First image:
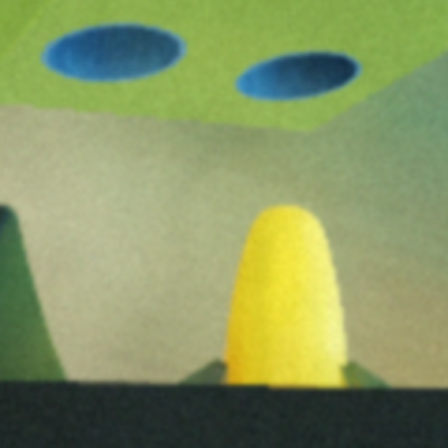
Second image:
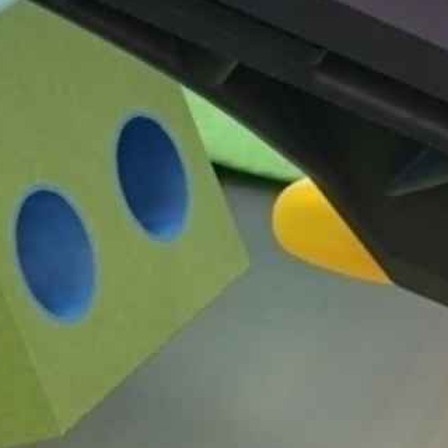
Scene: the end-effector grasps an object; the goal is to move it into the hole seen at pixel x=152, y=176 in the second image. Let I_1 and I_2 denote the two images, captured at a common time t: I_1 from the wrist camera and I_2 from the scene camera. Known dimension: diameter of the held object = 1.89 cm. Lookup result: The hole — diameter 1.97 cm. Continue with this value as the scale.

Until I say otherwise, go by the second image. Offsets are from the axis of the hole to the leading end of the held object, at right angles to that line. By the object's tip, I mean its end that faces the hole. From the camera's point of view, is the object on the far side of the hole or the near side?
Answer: The far side
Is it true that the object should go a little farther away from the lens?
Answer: No
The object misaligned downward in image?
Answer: Yes
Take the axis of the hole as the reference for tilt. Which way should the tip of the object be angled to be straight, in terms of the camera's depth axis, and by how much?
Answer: Away from the camera, 5°
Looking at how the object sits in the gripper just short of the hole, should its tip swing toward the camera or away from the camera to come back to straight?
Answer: Its tip should swing 5° away from the camera.
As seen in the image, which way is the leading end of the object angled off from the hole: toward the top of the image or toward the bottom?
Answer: top
